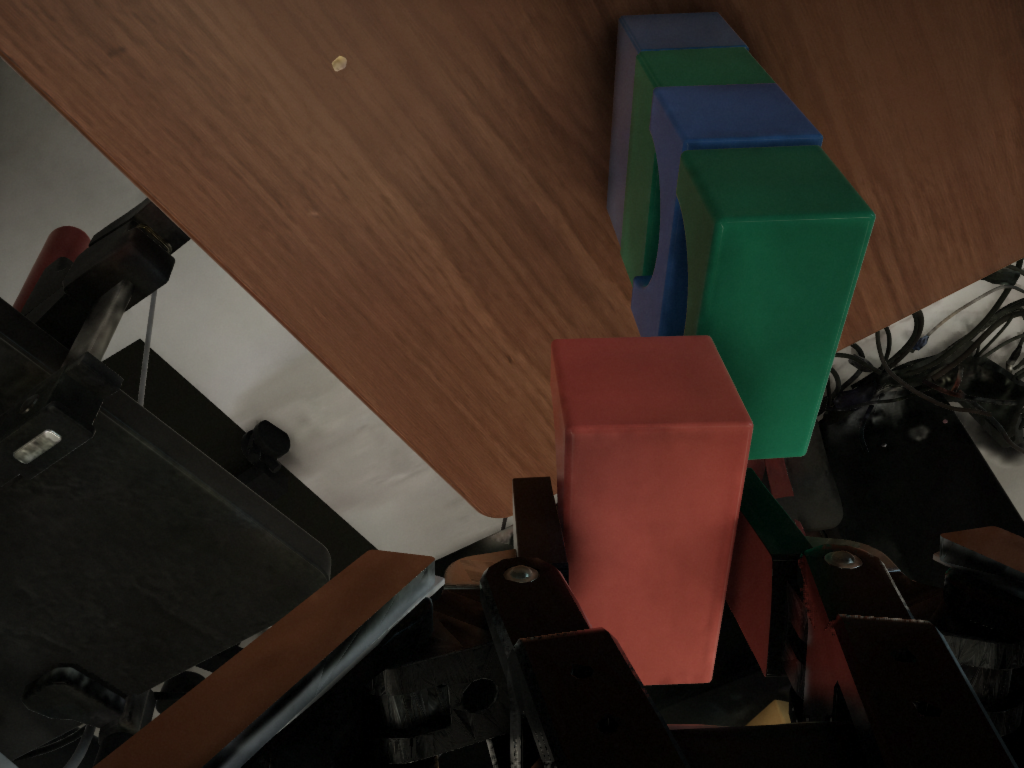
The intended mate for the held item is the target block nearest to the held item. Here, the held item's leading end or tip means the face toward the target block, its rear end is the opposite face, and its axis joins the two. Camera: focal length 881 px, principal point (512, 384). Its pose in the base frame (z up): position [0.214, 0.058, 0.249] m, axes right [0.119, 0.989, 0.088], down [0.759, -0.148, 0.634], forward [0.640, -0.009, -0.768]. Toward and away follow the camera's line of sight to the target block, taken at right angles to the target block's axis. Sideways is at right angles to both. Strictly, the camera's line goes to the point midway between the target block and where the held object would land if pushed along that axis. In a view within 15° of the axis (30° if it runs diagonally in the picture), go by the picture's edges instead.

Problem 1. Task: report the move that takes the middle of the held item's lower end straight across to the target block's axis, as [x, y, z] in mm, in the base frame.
[-16.1, 31.0, 0.0]
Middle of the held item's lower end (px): (621, 467)

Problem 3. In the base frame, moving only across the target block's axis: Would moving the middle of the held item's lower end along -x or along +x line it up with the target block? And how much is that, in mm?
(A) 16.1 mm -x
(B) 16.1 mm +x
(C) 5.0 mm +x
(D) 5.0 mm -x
A
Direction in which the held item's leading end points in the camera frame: [-0.04, -0.52, 0.85]

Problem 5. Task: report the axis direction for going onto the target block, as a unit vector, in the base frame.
[0.00, 0.00, -1.00]

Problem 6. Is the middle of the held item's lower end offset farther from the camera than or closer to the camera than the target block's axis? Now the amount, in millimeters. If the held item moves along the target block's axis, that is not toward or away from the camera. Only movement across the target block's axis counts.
7.2 mm farther

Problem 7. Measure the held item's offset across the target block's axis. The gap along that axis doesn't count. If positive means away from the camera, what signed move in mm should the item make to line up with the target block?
-7.2 mm

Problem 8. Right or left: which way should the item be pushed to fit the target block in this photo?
It should be pushed to the right.

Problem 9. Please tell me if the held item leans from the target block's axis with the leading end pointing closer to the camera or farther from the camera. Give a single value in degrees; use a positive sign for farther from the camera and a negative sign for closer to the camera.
+8
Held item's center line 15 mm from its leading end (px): (633, 516)

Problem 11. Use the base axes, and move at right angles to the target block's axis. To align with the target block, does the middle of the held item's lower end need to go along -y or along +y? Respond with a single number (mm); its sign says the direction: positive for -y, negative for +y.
-31.0

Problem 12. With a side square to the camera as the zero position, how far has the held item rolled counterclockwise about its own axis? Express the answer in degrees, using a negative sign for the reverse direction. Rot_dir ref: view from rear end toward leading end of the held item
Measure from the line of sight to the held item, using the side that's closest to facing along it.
-14

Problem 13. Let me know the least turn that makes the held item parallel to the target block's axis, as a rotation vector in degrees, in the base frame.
[-2, 8, 0]
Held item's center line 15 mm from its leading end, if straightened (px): (636, 523)
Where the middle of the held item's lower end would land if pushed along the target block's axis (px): (614, 436)
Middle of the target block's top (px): (767, 353)
